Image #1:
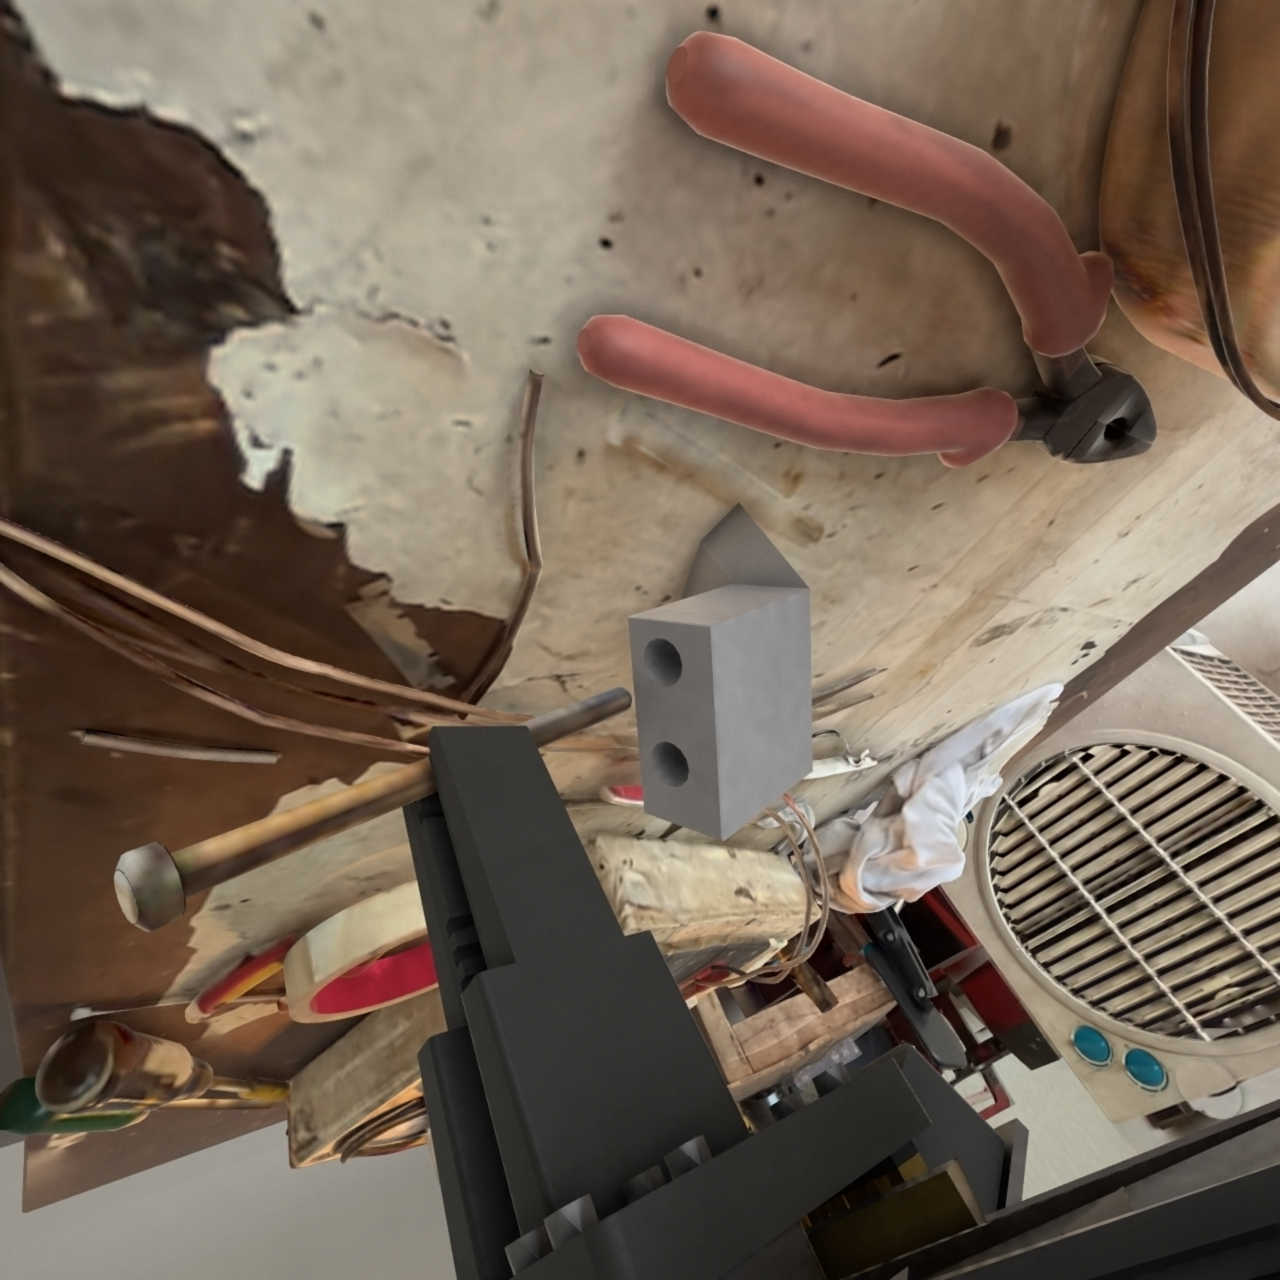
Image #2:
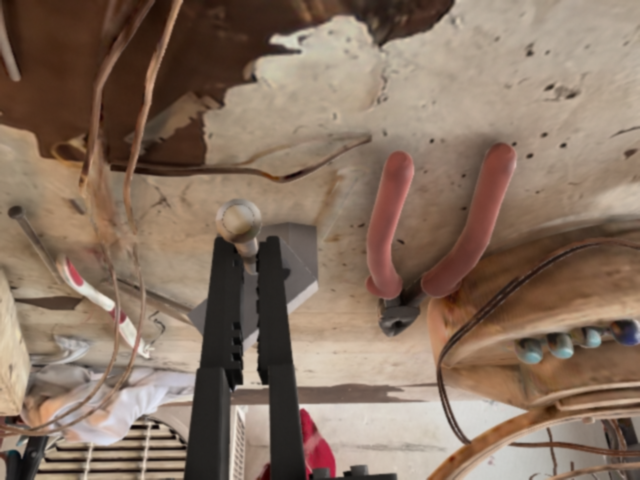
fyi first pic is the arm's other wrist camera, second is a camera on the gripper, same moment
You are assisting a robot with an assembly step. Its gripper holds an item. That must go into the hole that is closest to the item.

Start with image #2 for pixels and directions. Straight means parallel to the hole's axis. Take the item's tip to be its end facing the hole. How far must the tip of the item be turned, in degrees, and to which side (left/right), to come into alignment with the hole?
6 degrees, right
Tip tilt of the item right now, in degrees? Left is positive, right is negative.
+6°
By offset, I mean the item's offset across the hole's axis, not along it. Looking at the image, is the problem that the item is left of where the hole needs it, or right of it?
It's left of it.
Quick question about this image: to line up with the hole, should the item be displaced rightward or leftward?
It should be displaced rightward.
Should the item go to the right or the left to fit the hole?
It should go to the right.
